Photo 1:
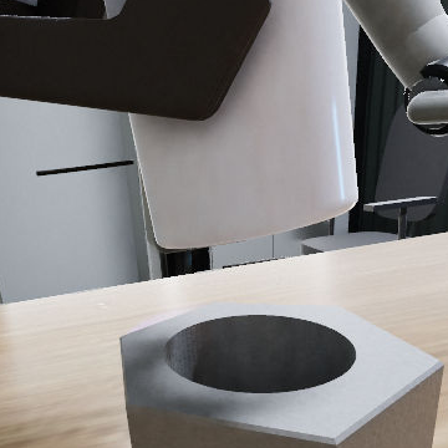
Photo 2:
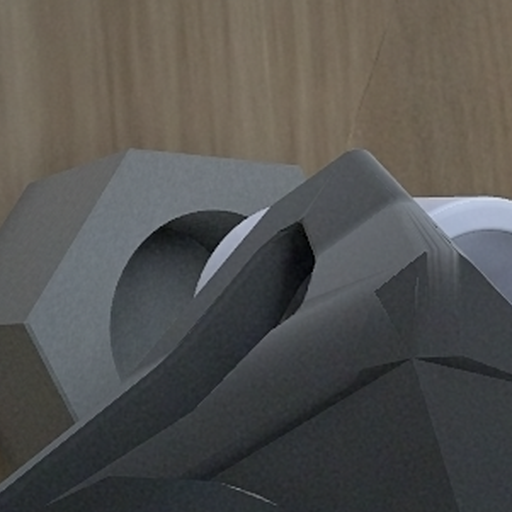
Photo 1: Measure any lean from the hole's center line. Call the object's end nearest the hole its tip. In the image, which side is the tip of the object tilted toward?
Right

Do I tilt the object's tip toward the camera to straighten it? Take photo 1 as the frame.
No.

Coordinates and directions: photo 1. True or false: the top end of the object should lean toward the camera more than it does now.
True

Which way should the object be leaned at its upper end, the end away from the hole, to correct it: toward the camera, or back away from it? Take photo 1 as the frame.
Toward the camera
